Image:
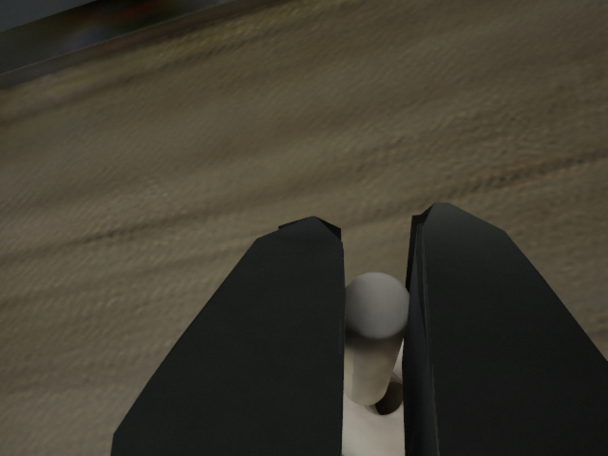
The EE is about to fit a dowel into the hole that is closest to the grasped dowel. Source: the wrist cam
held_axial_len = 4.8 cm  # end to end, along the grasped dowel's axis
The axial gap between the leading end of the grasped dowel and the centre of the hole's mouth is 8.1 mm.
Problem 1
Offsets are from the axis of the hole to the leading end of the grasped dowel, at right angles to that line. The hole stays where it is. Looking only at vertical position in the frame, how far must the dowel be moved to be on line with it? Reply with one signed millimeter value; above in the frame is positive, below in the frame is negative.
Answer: -0.9 mm

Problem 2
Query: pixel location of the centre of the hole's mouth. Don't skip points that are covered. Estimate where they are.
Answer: [381, 392]

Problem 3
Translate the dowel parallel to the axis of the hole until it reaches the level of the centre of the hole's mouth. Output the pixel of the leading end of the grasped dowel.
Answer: [371, 388]

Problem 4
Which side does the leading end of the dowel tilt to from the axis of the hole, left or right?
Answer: left

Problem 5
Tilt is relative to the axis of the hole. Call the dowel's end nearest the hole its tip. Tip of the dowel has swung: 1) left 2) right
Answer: 1

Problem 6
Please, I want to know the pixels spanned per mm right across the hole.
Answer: 4.6

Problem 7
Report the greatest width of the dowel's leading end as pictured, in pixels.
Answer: 47

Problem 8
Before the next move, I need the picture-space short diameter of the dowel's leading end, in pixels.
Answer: 45

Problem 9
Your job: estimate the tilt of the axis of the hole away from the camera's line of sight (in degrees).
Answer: 11

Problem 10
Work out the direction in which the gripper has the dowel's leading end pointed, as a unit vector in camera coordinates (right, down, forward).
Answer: [0.06, 0.46, 0.89]

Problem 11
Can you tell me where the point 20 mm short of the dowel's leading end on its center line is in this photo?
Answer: [368, 357]

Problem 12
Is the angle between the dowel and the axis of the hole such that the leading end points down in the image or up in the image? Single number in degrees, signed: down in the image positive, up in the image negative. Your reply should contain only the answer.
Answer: 4

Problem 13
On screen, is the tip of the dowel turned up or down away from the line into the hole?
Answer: down

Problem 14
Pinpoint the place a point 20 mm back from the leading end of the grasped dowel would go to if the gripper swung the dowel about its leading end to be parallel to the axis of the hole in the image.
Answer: [343, 365]

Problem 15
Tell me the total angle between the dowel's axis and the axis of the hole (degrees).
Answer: 13
